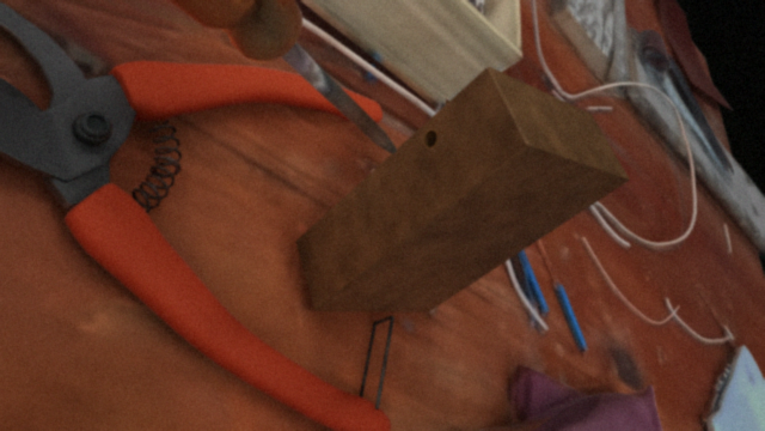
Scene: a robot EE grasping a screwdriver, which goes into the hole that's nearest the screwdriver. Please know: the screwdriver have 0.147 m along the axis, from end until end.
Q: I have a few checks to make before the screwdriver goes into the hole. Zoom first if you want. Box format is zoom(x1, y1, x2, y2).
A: zoom(250, 70, 450, 270)
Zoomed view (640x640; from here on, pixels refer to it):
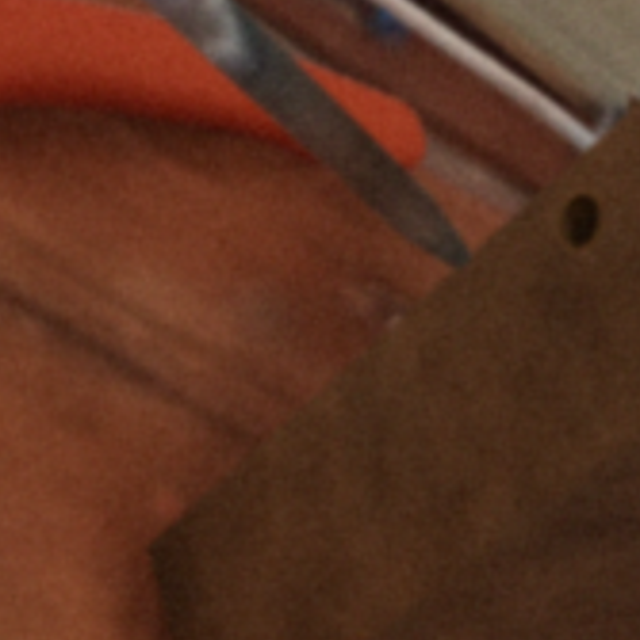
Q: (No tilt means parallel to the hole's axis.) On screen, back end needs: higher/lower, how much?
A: Lower, 14°
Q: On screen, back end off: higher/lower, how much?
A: Higher, 14°
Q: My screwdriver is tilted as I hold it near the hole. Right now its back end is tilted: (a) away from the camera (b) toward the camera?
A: b
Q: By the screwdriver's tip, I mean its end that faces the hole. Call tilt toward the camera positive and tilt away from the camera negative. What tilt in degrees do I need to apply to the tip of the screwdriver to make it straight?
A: +19°
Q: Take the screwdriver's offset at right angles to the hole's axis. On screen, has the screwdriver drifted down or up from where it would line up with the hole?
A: Down
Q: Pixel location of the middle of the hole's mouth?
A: (580, 220)
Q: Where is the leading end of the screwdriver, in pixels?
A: (458, 256)
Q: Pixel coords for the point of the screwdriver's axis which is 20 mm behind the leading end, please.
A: (369, 173)
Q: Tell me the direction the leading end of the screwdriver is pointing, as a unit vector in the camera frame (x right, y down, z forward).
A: [0.38, 0.25, 0.89]
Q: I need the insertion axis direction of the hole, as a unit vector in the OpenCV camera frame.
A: [0.71, 0.11, 0.70]
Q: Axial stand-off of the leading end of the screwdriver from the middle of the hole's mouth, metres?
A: 0.015 m
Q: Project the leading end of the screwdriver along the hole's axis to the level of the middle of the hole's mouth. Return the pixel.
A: (566, 284)
